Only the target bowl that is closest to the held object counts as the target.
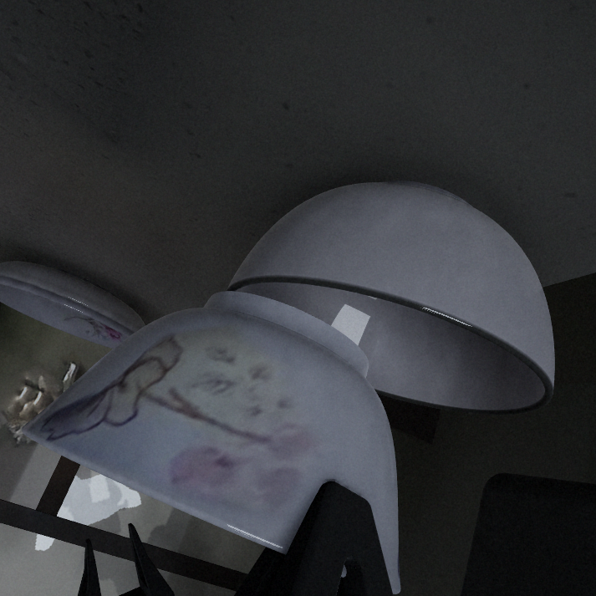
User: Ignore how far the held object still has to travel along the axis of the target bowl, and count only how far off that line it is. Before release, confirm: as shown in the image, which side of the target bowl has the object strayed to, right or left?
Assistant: Left

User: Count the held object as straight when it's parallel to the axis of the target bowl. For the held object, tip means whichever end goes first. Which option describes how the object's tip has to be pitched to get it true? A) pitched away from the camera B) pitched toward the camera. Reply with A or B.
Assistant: B

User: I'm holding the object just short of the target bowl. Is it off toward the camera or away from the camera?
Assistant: It's off toward the camera.

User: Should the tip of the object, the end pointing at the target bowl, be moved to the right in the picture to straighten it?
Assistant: No

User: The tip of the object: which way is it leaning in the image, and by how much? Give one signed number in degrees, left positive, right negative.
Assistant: -3°
